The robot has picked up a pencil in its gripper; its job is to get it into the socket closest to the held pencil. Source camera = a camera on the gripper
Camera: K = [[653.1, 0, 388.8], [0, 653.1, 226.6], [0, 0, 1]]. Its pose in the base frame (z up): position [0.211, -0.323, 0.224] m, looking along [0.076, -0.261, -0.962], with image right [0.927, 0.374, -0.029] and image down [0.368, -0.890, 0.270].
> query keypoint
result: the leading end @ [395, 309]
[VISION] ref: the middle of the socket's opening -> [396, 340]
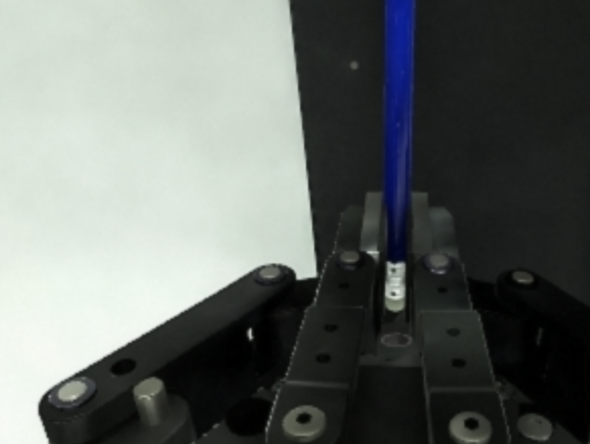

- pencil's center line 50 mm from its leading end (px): [397, 150]
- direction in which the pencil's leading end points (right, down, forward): [-0.01, 0.91, 0.41]
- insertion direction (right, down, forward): [0.01, 0.96, 0.27]
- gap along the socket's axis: 11.6 mm
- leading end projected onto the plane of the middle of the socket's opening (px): [395, 344]
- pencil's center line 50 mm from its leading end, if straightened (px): [394, 144]
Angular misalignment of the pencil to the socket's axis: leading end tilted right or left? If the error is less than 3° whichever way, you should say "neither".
neither
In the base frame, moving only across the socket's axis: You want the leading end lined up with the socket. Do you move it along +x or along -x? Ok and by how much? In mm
+x, 0.2 mm
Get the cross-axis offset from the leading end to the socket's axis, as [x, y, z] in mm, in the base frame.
[0.2, 0.1, -3.3]
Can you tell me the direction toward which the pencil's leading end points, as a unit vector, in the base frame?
[0.36, -0.92, -0.14]
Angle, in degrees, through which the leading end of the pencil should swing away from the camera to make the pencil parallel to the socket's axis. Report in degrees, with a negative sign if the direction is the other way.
-8.3
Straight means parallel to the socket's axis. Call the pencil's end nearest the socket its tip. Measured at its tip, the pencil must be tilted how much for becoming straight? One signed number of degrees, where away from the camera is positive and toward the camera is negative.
-8.3°
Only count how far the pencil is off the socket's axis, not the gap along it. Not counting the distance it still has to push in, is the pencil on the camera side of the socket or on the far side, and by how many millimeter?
On the camera side, 3.3 mm.
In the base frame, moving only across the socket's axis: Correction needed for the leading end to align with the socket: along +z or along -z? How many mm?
-z, 3.3 mm
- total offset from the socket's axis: 3.3 mm
